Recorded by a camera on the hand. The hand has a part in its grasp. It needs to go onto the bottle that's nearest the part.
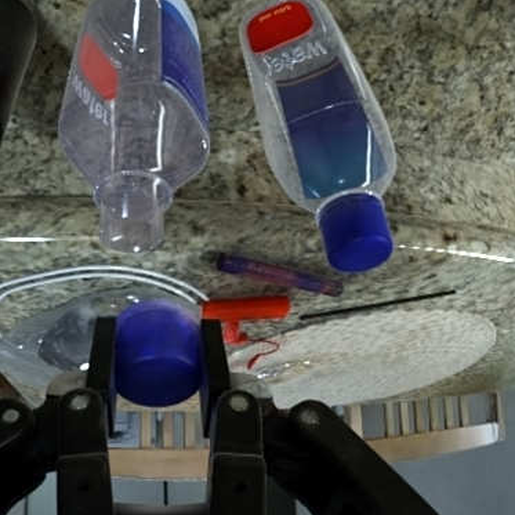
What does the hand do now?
Tilt the part's back end 21° further from the camera, pivoting on its leading end. Shift the part 10 mm to the left and 1 mm nearer to the camera. Then slide it straight on.
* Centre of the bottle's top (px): (131, 235)
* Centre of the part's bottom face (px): (156, 331)
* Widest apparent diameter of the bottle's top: 65 px
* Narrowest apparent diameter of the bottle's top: 36 px
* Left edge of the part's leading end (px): (112, 330)
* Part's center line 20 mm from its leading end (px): (156, 376)
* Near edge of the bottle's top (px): (130, 216)
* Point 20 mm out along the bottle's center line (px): (129, 281)
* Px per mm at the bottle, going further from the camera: 1.5
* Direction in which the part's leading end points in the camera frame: [-0.02, -0.67, 0.74]
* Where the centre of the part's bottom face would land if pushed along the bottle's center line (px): (156, 237)
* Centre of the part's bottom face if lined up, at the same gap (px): (128, 329)
